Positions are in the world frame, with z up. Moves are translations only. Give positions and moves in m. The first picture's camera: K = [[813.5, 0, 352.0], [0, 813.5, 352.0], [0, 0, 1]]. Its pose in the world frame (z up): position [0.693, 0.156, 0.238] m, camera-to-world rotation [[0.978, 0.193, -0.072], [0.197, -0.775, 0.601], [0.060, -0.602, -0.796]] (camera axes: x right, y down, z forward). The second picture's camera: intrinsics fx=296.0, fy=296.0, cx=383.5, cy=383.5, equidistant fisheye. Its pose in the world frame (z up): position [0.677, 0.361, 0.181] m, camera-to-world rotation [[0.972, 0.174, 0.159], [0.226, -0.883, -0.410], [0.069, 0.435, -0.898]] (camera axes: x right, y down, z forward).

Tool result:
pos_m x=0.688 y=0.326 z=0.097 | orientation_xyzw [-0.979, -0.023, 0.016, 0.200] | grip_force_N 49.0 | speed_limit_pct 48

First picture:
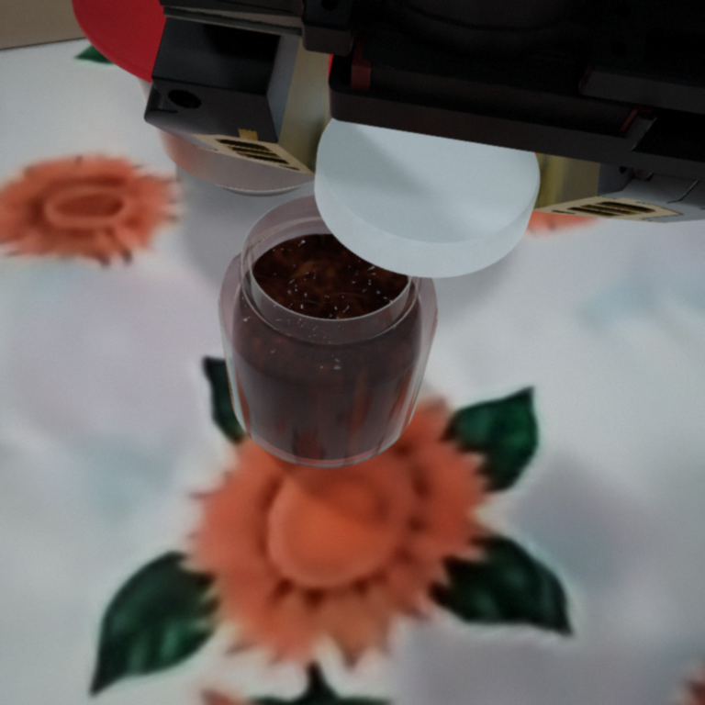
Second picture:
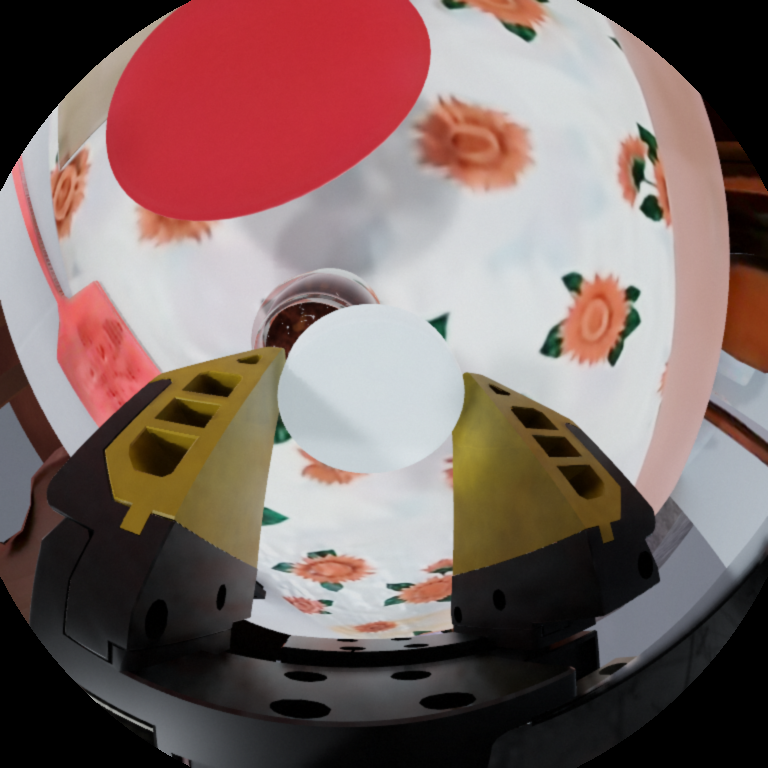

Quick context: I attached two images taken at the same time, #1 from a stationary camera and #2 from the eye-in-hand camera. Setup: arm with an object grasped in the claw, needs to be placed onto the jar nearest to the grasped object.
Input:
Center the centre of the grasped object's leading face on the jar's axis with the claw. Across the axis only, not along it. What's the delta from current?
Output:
x=-0.022 y=-0.004 z=0.000
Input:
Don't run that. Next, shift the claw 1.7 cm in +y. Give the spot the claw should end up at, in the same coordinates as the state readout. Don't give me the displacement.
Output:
x=0.688 y=0.343 z=0.097
